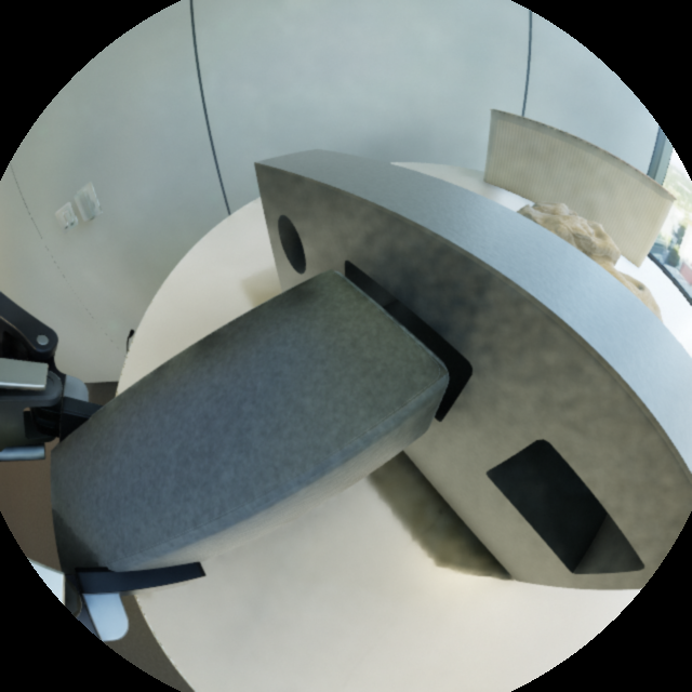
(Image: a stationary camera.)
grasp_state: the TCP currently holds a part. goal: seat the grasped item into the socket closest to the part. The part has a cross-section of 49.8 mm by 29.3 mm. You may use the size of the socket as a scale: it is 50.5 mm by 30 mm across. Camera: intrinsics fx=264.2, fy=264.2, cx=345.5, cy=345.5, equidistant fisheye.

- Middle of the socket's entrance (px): (393, 339)
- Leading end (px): (388, 342)
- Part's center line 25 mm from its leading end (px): (313, 389)
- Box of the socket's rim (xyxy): [344, 257, 476, 423]
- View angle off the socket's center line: 61 degrees
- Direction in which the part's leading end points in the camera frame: [0.83, -0.50, 0.25]
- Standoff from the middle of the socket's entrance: 2 mm
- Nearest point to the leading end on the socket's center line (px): (388, 342)
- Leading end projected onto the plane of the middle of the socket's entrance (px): (393, 339)

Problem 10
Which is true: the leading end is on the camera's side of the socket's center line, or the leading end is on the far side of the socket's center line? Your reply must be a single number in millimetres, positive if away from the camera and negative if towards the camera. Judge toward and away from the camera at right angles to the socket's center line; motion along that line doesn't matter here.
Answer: 0

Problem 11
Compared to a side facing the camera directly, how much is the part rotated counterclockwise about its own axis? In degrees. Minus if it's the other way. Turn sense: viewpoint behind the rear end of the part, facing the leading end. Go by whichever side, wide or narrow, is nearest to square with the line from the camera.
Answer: 31

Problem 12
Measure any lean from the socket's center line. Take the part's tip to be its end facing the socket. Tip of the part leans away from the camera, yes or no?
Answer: No

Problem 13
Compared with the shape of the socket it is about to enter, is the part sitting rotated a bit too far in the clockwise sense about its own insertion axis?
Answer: No

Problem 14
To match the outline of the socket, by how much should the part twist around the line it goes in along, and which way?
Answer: Clockwise, 2°.
